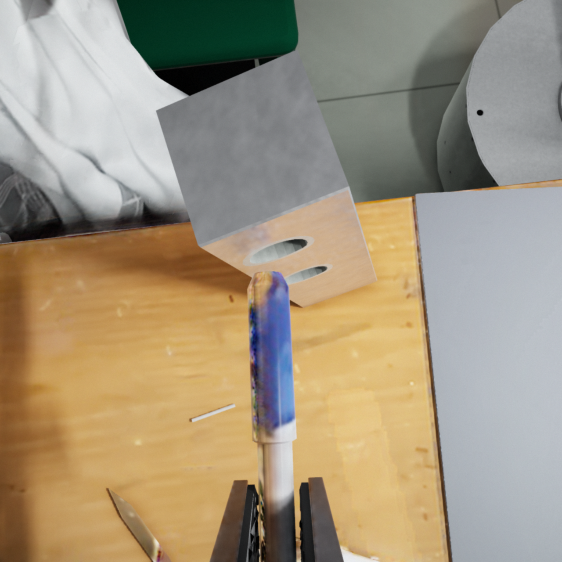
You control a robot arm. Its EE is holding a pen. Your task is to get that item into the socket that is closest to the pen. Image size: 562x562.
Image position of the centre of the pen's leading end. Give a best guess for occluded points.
(267, 273)
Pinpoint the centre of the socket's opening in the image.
(278, 251)
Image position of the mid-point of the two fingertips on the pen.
(279, 519)
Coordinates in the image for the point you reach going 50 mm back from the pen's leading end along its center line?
(274, 452)
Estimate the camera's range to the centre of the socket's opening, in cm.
17.0 cm
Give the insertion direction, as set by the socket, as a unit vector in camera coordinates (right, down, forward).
[-0.32, -0.93, 0.20]
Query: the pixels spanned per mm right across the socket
3.5
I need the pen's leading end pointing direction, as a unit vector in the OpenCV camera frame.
[-0.04, -0.99, 0.12]
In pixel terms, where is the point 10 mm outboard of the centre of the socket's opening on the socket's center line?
(290, 283)
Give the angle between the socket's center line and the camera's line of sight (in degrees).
76 degrees
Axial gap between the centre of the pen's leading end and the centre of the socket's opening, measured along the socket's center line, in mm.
5 mm
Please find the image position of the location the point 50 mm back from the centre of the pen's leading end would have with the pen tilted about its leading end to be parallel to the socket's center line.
(325, 444)
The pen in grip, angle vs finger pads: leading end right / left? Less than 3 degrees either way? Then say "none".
none
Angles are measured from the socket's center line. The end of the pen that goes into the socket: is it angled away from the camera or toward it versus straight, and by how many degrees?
Toward the camera, 4°
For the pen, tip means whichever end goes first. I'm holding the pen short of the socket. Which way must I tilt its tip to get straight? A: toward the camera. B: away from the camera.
B
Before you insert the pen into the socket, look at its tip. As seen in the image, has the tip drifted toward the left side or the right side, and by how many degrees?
The right side, 16 degrees
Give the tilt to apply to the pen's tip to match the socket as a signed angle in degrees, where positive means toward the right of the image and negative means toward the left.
-16°
